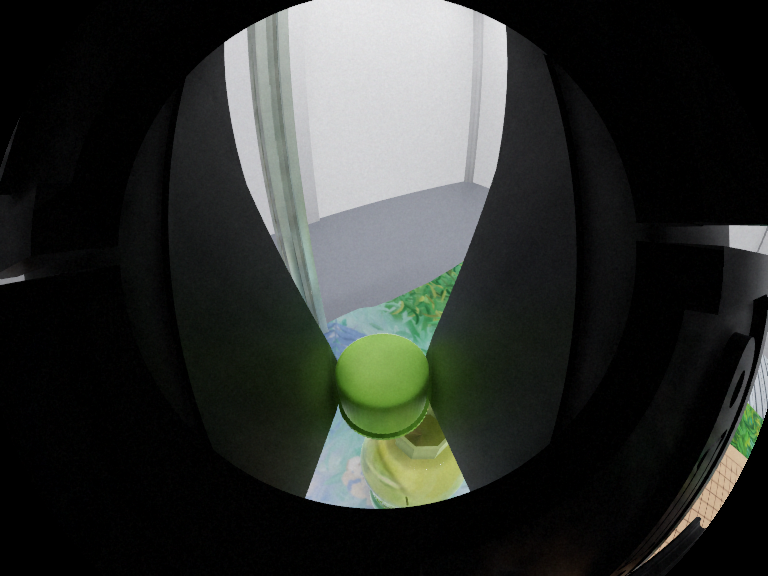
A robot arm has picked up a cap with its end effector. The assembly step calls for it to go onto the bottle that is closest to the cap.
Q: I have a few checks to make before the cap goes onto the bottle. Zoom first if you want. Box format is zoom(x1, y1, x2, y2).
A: zoom(300, 310, 540, 550)
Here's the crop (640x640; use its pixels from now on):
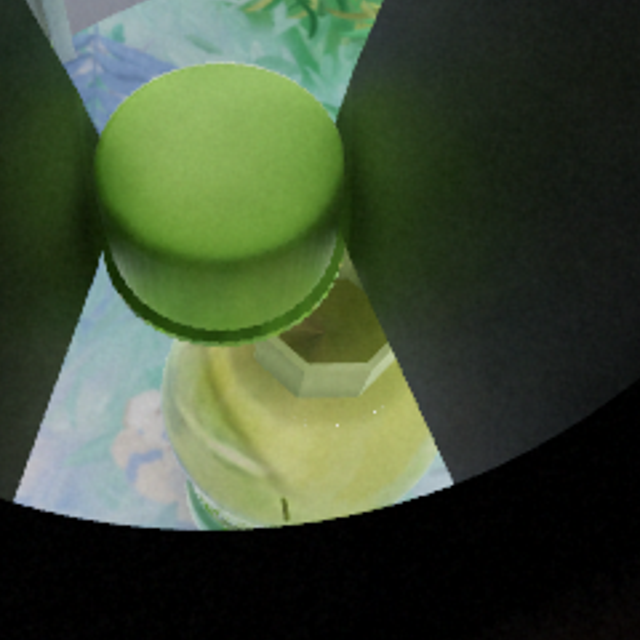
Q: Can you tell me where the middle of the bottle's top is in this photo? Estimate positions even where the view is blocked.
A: (335, 300)
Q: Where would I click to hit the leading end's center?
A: (223, 235)
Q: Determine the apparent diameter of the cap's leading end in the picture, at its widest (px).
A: 242 px
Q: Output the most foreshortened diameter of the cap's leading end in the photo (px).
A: 207 px
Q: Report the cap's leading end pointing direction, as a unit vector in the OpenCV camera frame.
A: [0.03, 0.79, 0.61]
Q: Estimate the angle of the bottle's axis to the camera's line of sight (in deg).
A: 24.3°
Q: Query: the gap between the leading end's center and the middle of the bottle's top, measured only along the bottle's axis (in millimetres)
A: 22.7 mm
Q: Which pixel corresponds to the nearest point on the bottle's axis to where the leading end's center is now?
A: (354, 235)
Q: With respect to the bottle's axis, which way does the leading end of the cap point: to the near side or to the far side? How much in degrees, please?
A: Near side, 1.2°
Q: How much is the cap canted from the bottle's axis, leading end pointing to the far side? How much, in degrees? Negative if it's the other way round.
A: -1.2
